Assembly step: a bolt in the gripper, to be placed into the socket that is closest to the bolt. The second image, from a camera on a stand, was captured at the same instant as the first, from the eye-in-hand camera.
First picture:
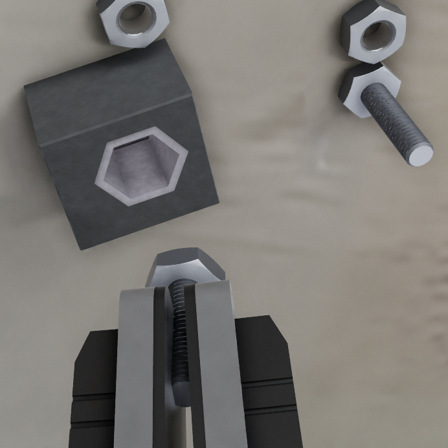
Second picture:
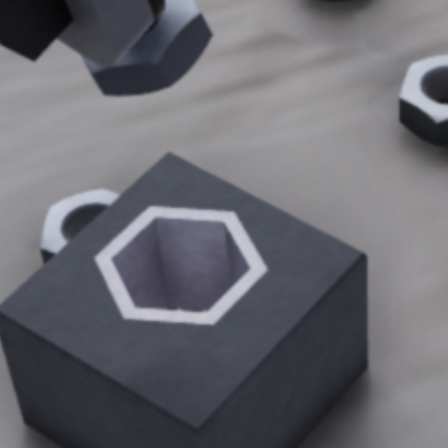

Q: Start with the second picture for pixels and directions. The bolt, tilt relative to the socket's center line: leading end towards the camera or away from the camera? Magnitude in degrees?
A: away, 3 degrees

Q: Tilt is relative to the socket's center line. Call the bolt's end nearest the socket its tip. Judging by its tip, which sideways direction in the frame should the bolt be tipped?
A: Left

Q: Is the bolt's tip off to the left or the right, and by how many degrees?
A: The right, 16°
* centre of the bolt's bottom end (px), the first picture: (184, 276)
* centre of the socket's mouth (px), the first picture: (141, 167)
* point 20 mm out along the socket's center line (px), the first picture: (168, 237)
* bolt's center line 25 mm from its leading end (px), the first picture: (185, 386)
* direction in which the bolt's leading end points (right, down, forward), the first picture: [0.04, -0.50, 0.86]
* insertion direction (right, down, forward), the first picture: [-0.23, -0.58, 0.78]
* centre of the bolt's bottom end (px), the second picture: (149, 48)
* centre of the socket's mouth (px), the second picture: (180, 263)
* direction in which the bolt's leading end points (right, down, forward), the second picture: [0.28, 0.54, 0.80]
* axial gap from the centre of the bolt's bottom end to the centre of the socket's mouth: 30.2 mm
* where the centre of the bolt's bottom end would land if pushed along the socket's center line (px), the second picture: (180, 261)
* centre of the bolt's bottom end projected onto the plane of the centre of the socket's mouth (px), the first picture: (142, 165)
